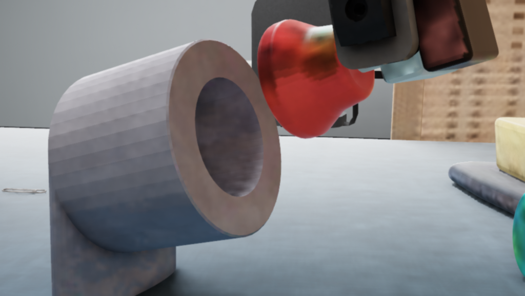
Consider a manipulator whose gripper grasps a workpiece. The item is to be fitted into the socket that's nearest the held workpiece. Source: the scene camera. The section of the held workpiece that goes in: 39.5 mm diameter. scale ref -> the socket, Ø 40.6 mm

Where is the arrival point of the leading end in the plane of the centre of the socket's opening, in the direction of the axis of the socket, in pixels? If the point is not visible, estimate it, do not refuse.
[238, 95]
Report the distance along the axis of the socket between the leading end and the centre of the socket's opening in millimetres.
20.7 mm
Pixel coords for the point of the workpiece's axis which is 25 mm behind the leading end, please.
[355, 60]
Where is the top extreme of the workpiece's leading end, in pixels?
[273, 25]
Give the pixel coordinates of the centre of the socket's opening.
[231, 136]
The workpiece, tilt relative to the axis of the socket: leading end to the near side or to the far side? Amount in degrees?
4 deg to the far side
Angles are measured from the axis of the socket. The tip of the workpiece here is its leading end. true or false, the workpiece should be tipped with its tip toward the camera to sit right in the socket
true
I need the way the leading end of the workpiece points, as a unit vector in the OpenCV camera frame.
[-0.80, 0.21, 0.56]
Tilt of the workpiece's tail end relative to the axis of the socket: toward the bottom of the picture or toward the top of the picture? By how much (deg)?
3 deg up
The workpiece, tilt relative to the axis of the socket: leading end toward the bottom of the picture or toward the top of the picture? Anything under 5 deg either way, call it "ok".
ok
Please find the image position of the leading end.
[290, 82]
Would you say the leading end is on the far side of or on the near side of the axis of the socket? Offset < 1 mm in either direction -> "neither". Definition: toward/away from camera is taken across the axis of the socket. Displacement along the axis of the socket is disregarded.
far side
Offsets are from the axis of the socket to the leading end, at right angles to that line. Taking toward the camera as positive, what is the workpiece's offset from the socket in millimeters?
-10.7 mm
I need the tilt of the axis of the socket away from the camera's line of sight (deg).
58
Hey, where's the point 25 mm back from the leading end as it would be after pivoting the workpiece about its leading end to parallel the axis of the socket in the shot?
[359, 64]
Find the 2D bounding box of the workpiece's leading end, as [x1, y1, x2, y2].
[254, 25, 321, 139]
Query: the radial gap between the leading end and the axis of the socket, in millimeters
16.8
